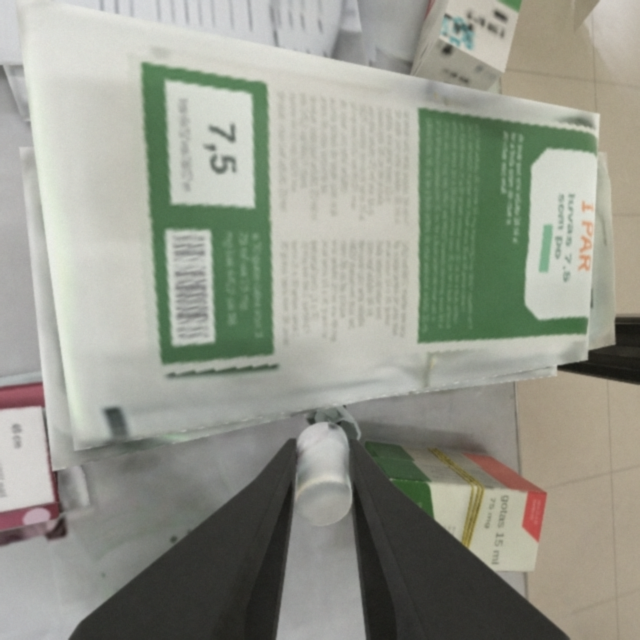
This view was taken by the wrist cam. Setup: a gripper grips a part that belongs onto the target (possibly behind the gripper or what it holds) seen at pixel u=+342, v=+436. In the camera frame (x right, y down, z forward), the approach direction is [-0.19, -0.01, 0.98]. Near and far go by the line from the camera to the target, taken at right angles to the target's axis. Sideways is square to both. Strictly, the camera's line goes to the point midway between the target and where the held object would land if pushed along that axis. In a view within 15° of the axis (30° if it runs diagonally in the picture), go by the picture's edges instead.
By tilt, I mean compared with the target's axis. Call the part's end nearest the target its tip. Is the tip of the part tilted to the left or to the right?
The tip is tilted to the right.

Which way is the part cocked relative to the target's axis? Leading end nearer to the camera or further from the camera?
Nearer

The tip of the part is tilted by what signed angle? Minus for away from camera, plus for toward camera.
+5°
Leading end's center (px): (321, 443)
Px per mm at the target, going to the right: 2.2
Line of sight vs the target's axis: 29 degrees
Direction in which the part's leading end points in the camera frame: [-0.01, -0.19, 0.98]
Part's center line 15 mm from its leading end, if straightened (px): (329, 462)
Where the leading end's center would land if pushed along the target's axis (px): (320, 438)
